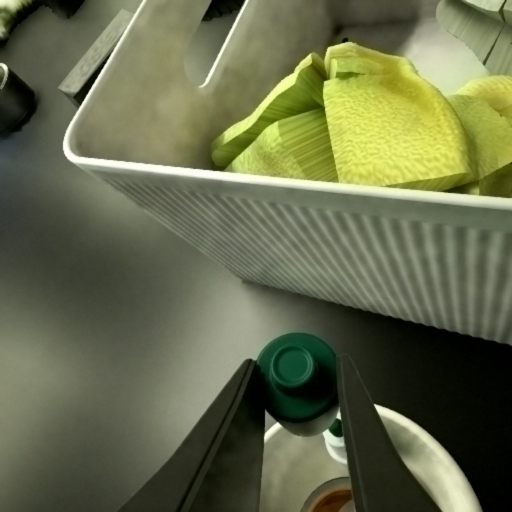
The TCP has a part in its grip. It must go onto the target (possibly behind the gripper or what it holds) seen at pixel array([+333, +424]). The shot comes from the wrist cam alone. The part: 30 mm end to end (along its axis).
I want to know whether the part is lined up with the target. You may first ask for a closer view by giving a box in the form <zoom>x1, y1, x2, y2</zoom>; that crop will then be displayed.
<zoom>220, 340, 380, 500</zoom>
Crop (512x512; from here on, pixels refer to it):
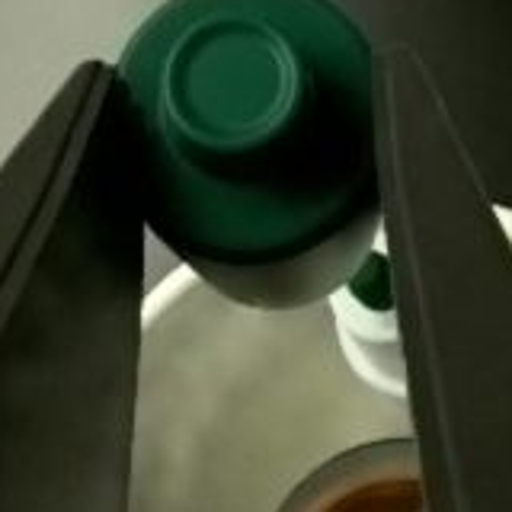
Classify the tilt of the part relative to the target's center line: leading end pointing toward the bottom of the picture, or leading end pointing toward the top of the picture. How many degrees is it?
down, 5°
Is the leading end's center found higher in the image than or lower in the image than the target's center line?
higher
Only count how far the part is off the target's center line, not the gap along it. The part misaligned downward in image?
No
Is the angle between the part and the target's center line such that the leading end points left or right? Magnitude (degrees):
left, 11°
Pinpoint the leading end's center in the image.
(275, 200)
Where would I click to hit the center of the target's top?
(362, 270)
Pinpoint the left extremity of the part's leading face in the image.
(171, 202)
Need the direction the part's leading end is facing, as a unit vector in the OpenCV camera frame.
[0.20, 0.55, 0.81]
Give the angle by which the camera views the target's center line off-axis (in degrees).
15°
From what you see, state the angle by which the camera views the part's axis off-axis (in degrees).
16°
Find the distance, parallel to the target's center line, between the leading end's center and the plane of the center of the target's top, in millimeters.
Unclear from nearly end-on: roughly 24 to 40 mm. A side view would help.
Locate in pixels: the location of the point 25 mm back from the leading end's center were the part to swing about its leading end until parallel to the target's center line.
(167, 137)
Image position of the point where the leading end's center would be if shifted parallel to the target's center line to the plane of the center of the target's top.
(367, 253)
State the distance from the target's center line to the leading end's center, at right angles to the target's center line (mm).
2 mm
